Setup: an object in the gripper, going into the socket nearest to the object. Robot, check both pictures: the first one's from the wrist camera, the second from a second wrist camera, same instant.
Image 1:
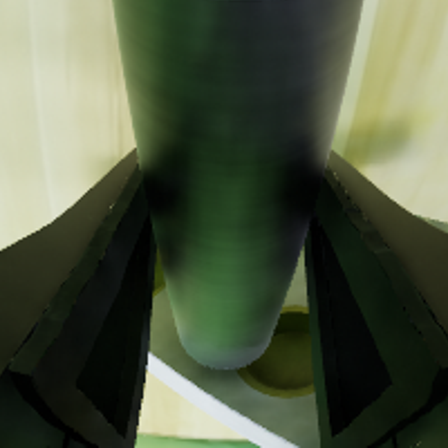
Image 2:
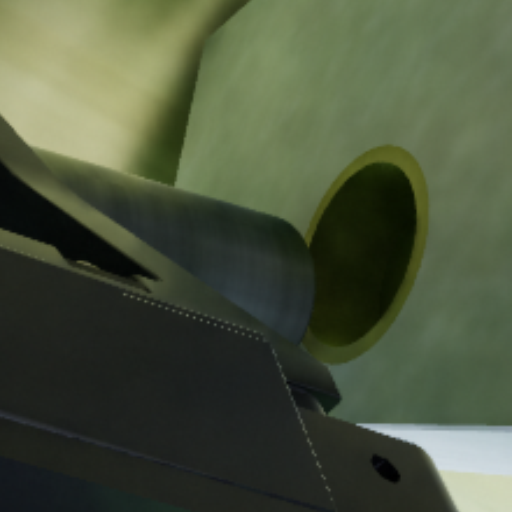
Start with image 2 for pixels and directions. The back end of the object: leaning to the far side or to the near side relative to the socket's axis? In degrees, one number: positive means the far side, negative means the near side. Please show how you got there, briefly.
If it were straight, the object would be seen about 67° from end-on
It's seen about 50° from end-on
Its back end leans 67 - 50 = 17° to the near side, so its leading end points to the far side
Answer: -17
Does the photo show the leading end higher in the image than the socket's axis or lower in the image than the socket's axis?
lower
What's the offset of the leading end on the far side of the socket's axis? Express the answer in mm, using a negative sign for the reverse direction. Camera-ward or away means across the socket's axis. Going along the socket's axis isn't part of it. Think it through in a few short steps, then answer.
Image 2: leading end at (253, 297), socket at (354, 253)
Image 1: leading end at (225, 327), socket at (290, 349)
Let g be the gap along the axis, d the offset away from image 2's camera, and s the offset downward in image 2
s ≈ 12.8 mm
In image 2 it looks 13.9 mm out along the axis: 0.89 g + 0.46 d - 0.02 s = 13.9
In image 1 it looks -21.3 mm across the axis (right is positive): -0.59 d - 0.81 s = -21.3
Solving: g = 6.3 mm, d = 18.5 mm
Answer: 18.5
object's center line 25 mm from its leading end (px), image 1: (226, 302)
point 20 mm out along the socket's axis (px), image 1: (288, 319)
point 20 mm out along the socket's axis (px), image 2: (242, 219)
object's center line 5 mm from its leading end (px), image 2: (231, 291)
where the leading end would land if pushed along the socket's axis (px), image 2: (284, 306)
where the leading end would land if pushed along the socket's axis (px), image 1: (227, 336)
